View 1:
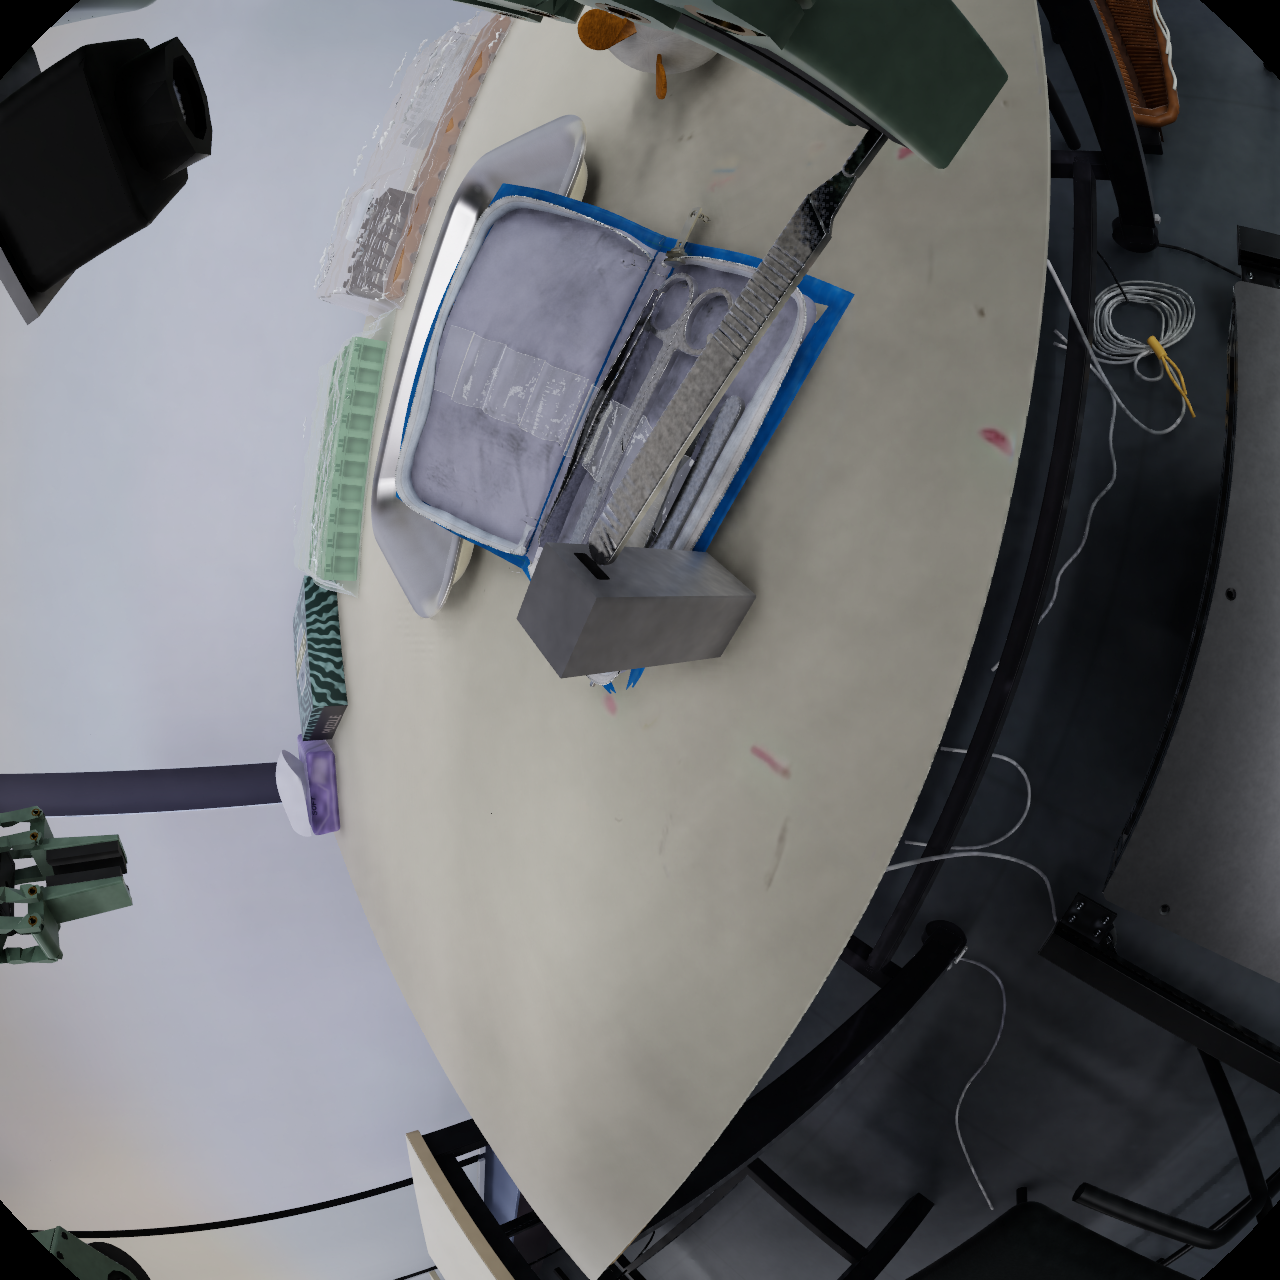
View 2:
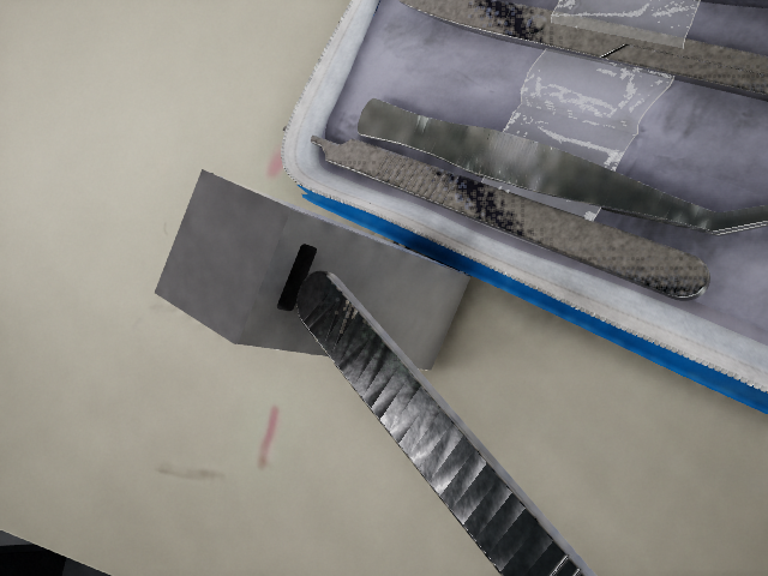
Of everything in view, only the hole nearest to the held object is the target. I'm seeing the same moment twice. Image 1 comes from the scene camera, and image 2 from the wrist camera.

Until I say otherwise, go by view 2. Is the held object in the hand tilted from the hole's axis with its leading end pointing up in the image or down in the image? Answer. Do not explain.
up
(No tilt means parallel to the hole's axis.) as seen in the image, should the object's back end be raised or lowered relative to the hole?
it should be raised.
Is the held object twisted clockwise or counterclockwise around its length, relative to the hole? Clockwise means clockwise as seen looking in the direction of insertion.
counterclockwise
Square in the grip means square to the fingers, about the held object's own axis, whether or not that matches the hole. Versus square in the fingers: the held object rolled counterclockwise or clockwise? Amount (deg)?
counterclockwise, 8 degrees
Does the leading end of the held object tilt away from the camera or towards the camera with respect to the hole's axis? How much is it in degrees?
away, 5 degrees
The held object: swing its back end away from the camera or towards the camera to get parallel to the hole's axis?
away
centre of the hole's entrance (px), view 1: [591, 565]
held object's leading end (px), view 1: [595, 558]
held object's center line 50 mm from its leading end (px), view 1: [697, 395]
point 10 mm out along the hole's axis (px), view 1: [606, 531]
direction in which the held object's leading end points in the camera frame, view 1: [-0.45, 0.57, 0.69]
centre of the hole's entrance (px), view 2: [297, 278]
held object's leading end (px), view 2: [305, 283]
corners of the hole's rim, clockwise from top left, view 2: [301, 242], [318, 248], [292, 312], [275, 308]
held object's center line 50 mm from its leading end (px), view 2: [488, 503]
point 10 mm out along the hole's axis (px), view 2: [338, 299]
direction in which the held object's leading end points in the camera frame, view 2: [-0.53, -0.56, 0.63]
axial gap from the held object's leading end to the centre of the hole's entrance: 2.2 mm
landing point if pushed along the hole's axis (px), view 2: [297, 278]
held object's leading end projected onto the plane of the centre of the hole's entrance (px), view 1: [592, 566]
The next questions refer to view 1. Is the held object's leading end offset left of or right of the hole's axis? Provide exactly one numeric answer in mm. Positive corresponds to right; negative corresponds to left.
0.1
